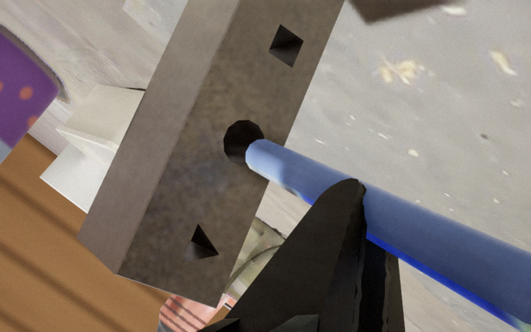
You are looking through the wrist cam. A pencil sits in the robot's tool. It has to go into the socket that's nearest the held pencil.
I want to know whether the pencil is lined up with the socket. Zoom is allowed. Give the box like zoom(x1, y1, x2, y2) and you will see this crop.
zoom(190, 80, 360, 250)
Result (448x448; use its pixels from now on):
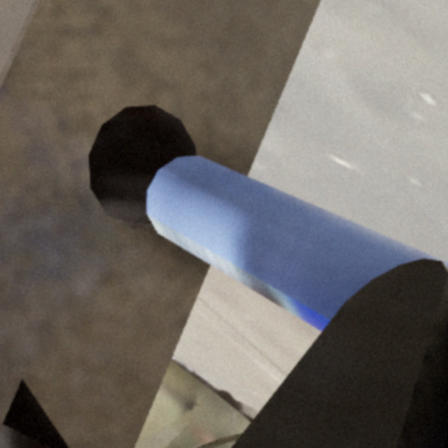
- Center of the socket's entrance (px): (144, 166)
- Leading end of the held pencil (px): (187, 199)
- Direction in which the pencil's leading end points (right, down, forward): [-0.39, -0.21, 0.90]
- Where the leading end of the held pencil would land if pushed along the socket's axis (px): (144, 195)

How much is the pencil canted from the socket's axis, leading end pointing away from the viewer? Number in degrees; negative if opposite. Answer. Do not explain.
+6.4

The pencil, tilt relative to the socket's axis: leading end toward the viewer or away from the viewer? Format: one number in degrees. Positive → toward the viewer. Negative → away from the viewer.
-6.4

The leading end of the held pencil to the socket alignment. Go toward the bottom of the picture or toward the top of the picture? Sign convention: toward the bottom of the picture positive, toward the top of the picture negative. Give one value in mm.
-2.8

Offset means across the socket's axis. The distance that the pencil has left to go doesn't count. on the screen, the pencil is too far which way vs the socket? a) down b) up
a

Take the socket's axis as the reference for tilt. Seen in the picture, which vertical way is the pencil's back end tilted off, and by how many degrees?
Down, 9.2°
